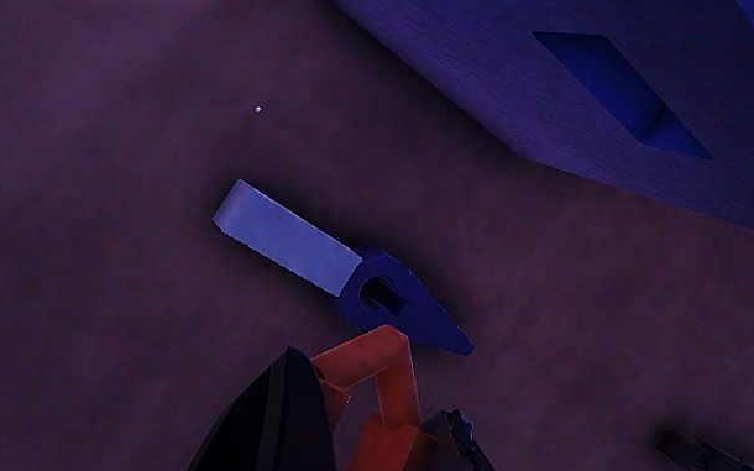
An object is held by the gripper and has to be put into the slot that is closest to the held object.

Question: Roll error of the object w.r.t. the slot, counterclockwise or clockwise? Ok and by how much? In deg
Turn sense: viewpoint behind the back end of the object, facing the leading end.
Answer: clockwise, 6°
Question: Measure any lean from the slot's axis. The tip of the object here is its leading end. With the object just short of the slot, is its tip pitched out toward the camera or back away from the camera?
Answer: Back away from the camera
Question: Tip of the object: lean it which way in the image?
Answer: Right
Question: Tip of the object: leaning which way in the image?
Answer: Left
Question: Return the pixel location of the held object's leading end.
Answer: (395, 329)
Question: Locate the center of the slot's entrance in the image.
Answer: (625, 97)
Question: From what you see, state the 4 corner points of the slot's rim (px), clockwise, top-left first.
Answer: (529, 30), (604, 35), (715, 161), (640, 143)
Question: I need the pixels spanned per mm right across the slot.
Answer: 9.3
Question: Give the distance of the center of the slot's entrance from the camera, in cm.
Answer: 7.8 cm
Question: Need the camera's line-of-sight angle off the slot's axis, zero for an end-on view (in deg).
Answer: 71°
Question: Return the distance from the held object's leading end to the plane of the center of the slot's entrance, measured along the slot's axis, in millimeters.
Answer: 34.4 mm
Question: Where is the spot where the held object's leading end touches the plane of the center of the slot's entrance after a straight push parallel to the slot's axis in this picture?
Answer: (561, 58)
